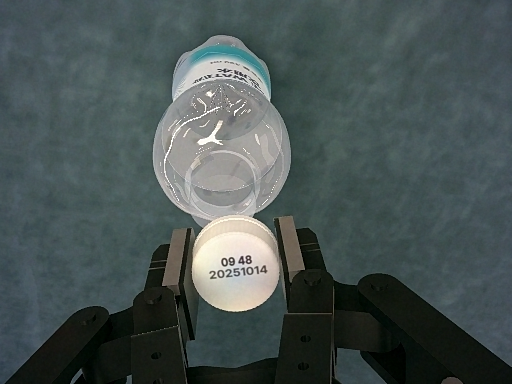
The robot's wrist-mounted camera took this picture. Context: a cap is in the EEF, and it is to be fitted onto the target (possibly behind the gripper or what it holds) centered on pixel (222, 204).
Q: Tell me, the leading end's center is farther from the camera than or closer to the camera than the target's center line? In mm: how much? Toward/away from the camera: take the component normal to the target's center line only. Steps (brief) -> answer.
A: Leading end at [236, 255], target at [222, 204]
Gap along the axis ≈ 17.7 mm
Pushed straight on, it lands at [234, 229]
Its miss has a component of 24.7 px farther from the camera
Scale that way ≈ 2.31 px/mm
Offset = 24.7 / 2.31 = 10.7 mm
So: 10.7 mm farther
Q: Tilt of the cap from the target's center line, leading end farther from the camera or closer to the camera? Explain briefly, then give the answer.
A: If it were straight, the cap would be seen about 34° from end-on
It's seen about 24° from end-on
Its back end leans 34 - 24 = 10° closer to the camera, so its leading end points farther from the camera
So: Farther
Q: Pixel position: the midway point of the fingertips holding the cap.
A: [236, 253]
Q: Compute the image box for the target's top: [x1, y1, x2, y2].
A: [189, 174, 256, 233]
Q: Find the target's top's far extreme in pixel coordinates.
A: [223, 233]
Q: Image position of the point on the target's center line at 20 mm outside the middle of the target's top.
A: [222, 233]
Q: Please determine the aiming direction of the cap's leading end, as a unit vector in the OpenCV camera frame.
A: [-0.03, -0.31, 0.95]
